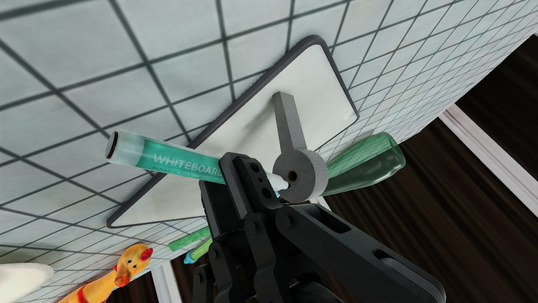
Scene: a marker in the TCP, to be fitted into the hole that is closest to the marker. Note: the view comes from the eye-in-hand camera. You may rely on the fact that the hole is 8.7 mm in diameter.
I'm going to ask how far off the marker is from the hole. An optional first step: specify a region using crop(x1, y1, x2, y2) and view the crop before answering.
crop(230, 140, 330, 240)
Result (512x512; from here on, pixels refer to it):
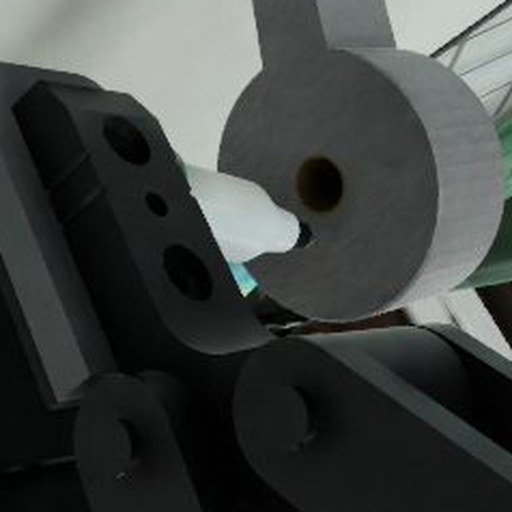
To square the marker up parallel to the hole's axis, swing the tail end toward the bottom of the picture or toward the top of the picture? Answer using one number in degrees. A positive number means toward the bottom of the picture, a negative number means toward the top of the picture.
15
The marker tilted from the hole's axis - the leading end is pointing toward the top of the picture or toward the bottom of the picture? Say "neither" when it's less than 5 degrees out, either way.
down
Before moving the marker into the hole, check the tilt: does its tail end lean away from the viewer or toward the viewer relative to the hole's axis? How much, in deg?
away, 1 degree
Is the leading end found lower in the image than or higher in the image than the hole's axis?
lower
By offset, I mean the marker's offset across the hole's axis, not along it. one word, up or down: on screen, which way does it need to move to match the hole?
up
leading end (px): [312, 238]
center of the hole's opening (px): [319, 184]
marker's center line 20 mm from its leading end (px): [224, 217]
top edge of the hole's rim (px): [314, 157]
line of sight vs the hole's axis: 35 degrees
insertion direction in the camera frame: [0.65, 0.00, 0.76]
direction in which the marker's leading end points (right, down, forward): [0.69, 0.25, 0.68]
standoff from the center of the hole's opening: 3.4 mm
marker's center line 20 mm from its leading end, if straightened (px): [230, 254]
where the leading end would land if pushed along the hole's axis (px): [324, 235]
